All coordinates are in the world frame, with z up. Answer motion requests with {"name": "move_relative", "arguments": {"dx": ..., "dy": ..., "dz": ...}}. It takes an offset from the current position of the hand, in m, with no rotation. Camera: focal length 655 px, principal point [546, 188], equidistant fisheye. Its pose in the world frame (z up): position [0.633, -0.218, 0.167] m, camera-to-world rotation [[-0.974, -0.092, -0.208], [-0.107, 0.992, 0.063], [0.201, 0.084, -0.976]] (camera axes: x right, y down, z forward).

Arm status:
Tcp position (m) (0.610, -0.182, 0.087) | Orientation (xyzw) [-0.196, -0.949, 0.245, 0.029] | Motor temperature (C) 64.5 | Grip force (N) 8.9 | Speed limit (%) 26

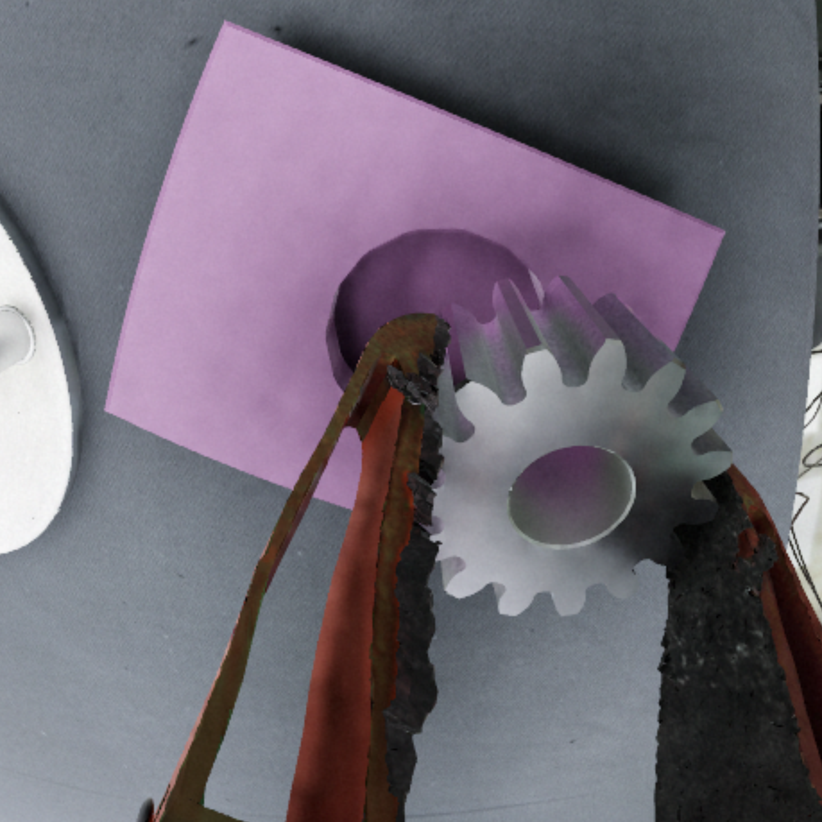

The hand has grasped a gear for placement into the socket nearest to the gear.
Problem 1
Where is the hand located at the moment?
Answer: (0.610, -0.182, 0.087)
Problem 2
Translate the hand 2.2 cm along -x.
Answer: {"name": "move_relative", "arguments": {"dx": -0.022, "dy": 0.000, "dz": 0.000}}
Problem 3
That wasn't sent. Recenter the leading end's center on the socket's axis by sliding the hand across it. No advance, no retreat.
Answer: {"name": "move_relative", "arguments": {"dx": 0.012, "dy": 0.002, "dz": 0.000}}
